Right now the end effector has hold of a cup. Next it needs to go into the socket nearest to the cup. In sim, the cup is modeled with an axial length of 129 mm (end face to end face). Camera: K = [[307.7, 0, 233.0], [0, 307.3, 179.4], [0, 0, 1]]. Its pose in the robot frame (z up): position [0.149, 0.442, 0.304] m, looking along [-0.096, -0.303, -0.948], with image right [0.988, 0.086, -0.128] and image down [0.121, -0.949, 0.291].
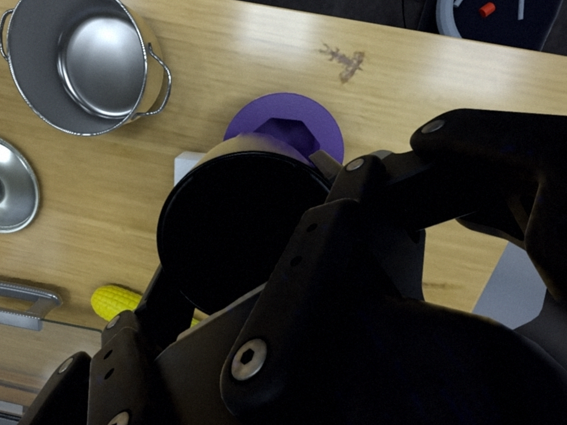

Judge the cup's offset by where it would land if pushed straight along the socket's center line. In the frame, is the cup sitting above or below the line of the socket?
Below
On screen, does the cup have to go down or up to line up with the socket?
Up
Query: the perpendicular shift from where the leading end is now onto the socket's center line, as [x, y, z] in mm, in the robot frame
[21.9, 5.3, 0.0]
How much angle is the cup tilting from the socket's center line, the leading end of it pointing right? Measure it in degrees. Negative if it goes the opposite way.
-4
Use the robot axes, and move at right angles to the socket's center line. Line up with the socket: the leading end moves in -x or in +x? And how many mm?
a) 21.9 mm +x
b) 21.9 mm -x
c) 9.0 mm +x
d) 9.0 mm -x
a
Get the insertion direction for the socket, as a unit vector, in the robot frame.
[0.00, 0.00, -1.00]
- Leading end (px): (252, 164)
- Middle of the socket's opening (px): (281, 155)
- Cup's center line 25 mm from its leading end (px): (252, 173)
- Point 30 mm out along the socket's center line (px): (282, 164)
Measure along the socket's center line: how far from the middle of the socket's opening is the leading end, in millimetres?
Hard to tell from nearly end-on: about 12 to 39 mm. A look from the side would settle it.
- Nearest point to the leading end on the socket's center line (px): (281, 160)
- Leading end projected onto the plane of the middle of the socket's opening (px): (254, 158)
